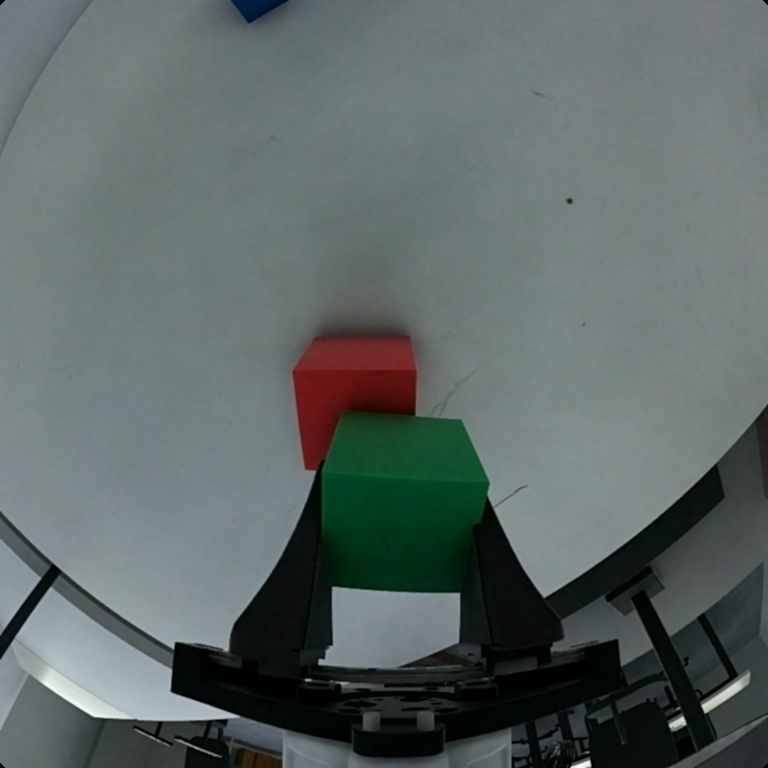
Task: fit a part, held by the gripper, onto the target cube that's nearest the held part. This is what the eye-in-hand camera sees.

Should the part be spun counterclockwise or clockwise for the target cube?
Counterclockwise

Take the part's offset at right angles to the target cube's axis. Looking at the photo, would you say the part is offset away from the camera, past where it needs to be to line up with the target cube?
Yes

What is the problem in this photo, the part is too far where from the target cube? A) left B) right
B

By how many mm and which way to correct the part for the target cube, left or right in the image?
19 mm left

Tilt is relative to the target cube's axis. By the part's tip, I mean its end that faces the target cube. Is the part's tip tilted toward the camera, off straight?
No.

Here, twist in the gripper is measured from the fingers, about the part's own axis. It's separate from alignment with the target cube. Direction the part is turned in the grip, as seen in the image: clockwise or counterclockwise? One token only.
clockwise
